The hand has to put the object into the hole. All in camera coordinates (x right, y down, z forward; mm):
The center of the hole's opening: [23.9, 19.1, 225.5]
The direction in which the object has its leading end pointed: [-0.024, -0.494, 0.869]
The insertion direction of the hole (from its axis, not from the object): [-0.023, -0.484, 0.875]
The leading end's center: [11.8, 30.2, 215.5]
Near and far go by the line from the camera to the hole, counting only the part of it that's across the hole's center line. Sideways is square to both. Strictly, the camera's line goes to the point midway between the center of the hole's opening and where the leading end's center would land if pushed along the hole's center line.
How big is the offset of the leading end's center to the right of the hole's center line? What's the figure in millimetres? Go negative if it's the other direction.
-13.0
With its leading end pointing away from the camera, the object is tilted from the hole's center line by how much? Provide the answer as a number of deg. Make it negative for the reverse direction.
-1
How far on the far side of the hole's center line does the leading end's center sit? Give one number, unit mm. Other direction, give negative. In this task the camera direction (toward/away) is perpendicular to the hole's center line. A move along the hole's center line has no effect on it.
2.7
